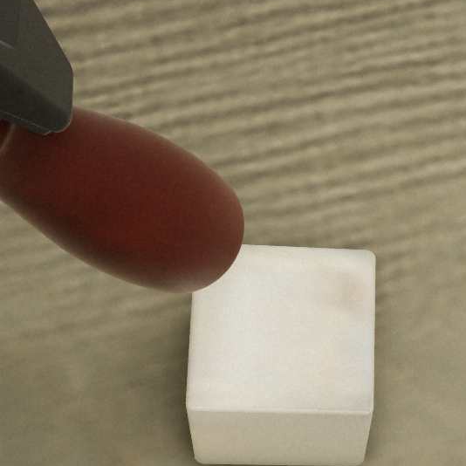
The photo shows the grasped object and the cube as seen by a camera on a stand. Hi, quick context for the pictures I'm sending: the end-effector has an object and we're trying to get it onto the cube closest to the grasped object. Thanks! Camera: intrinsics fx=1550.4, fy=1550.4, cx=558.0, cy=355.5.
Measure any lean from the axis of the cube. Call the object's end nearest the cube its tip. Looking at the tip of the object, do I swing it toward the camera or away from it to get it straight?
Toward
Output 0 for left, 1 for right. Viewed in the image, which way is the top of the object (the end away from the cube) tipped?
0
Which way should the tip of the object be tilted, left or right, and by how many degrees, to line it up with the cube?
Left, 22 degrees
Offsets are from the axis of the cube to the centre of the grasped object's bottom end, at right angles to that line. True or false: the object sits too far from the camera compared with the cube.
False
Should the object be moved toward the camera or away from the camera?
away from the camera
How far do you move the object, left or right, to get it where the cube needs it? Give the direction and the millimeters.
12.8 mm right
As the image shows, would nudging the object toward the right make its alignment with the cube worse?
No
